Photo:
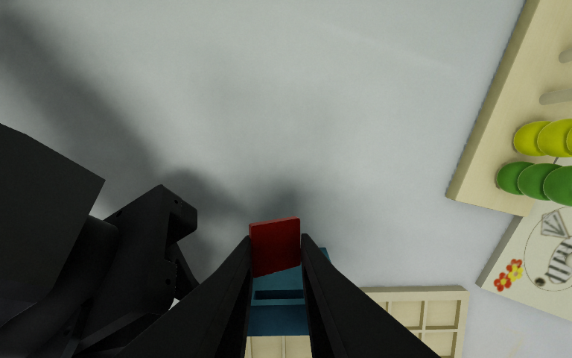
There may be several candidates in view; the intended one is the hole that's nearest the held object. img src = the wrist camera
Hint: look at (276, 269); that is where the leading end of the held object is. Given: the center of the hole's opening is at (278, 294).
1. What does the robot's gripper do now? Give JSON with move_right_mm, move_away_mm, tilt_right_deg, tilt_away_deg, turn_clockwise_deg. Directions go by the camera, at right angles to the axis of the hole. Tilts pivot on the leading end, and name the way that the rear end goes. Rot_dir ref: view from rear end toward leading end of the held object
{"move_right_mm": 0.6, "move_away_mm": 11.1, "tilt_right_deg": -1, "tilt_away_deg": -2, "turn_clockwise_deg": 26}

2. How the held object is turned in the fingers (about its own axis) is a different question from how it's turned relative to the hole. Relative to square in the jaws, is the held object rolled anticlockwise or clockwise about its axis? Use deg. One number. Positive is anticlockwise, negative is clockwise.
24
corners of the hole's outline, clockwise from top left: (255, 290), (303, 289), (304, 298), (253, 299)
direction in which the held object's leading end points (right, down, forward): [0.02, 0.99, 0.13]
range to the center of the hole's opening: 13.5 cm
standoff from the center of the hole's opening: 22.2 mm
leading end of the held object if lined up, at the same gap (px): (277, 258)
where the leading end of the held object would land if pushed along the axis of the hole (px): (278, 309)
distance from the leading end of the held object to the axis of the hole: 11.1 mm
